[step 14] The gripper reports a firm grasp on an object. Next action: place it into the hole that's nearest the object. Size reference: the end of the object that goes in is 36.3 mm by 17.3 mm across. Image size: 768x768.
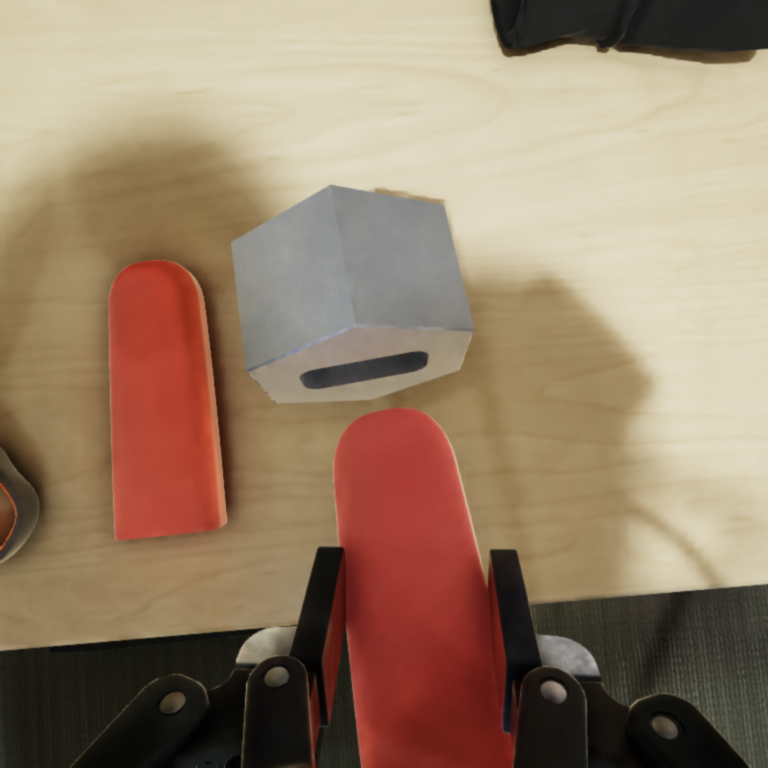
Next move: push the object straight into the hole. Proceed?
No. Twist the object 10 degrees clockwise, as seen from its rear end. Shift the object 3.9 mm left and 3.3 mm toward the camera. Then guide it straight in.
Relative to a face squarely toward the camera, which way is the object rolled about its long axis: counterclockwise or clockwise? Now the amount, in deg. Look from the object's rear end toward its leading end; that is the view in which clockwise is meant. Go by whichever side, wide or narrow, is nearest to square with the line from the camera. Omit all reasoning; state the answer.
counterclockwise, 9 degrees
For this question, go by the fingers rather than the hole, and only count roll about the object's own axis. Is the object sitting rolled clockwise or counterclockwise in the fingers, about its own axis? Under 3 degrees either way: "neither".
counterclockwise
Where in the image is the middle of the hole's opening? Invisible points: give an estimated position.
(365, 371)
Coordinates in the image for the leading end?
(385, 412)
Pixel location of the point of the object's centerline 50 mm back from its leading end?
(414, 583)
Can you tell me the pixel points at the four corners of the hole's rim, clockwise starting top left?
(295, 372), (429, 348), (426, 369), (307, 391)
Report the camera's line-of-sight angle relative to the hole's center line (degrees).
72 degrees
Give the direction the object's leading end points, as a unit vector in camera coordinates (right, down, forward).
[-0.16, -0.95, 0.25]
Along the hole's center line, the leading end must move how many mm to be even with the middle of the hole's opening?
13.3 mm
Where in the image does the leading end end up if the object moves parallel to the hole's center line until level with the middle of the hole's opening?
(378, 372)
